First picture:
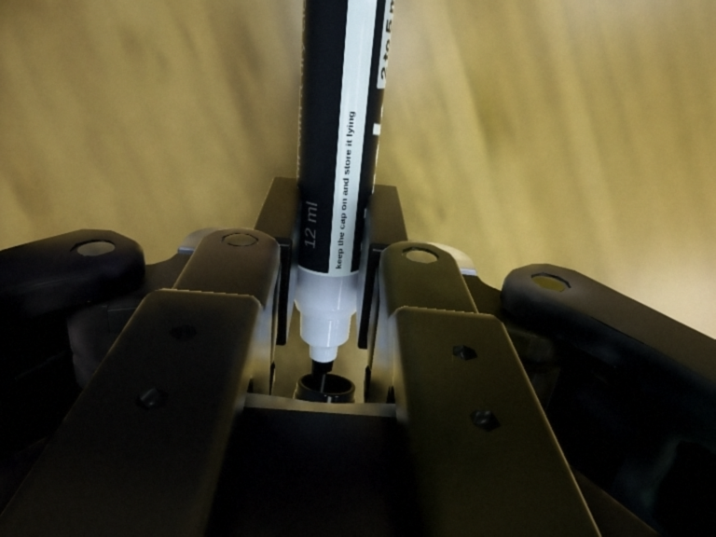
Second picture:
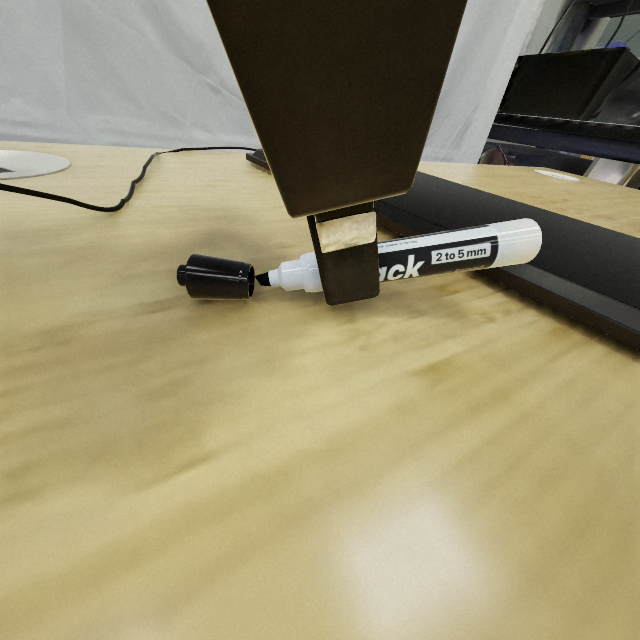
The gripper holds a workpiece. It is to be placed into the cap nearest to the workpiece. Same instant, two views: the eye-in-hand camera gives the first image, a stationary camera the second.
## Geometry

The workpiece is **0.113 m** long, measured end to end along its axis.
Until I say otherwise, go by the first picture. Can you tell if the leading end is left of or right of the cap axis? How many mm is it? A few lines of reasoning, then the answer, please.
Leading end at (317, 377), cap at (326, 383)
Gap along the axis ≈ 1.0 mm
Pushed straight in, it lands at (317, 381)
Its miss has a component of 9.5 px left
Scale that way ≈ 3.89 px/mm
Offset = 9.5 / 3.89 = 2.4 mm
Final answer: 2.4 mm left
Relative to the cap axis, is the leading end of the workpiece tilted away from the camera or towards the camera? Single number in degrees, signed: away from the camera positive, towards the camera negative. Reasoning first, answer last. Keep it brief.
If it were straight, the workpiece would be seen about 69° from end-on
It's seen about 55° from end-on
Its rear end leans 69 - 55 = 14° towards the camera, so its leading end points away from the camera
Final answer: 14
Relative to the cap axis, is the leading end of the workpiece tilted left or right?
right
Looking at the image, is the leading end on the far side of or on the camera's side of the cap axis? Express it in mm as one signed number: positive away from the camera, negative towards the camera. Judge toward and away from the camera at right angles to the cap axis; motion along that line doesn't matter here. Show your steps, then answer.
The first picture: leading end at (317, 377), cap at (326, 383)
The second picture: leading end at (255, 279), cap at (251, 281)
Let g be the gap along the axis, d the offset away from the first picture's camera, and s the offset to the right in the first picture
s ≈ -2.4 mm
In the first picture it looks 1.1 mm out along the axis: 0.93 g + 0.37 d = 1.1
In the second picture it looks -1.0 mm across the axis (down is positive): 0.85 d + 0.53 s = -1.0
Solving: g = 1.1 mm, d = 0.3 mm
Final answer: 0.3
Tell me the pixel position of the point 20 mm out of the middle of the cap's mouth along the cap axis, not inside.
(337, 307)
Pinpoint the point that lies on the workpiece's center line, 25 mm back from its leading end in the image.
(324, 289)
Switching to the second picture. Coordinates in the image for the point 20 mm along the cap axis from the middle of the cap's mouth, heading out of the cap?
(299, 286)
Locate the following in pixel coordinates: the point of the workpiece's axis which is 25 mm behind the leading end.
(312, 271)
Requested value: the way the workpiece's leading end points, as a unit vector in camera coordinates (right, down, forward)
[-0.99, 0.14, 0.03]
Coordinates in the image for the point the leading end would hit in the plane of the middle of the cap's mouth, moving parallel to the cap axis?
(252, 279)
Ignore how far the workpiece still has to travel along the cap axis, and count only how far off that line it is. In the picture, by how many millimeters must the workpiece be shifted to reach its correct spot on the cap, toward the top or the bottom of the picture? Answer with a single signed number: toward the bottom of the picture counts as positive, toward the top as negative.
+1.0 mm
